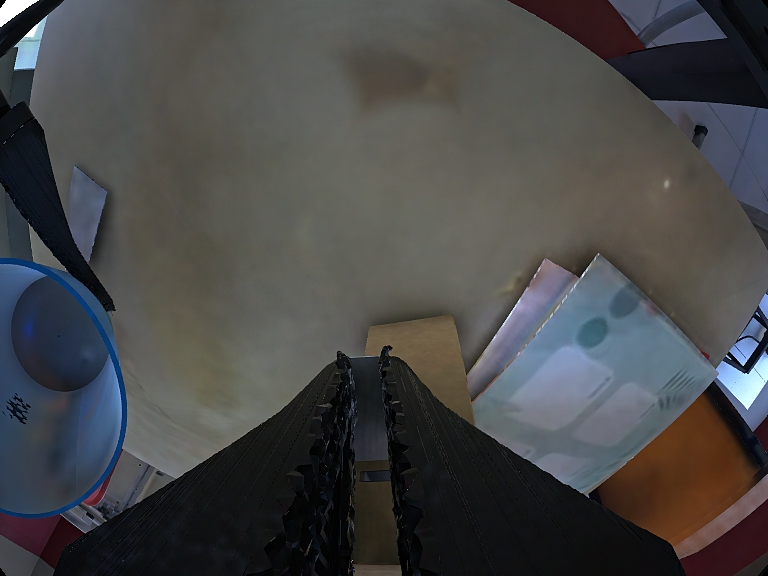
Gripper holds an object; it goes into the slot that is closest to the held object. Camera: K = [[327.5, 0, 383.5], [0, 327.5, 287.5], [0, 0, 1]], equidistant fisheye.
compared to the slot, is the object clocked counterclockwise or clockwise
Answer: counterclockwise
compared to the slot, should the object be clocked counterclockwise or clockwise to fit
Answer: clockwise
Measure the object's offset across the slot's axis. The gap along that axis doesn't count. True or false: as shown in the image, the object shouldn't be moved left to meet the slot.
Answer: True
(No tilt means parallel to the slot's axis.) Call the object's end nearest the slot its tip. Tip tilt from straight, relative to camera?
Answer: 26° toward the camera.
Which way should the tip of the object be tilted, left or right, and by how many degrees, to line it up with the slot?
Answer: Right, 15 degrees
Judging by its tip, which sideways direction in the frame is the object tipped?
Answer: Left
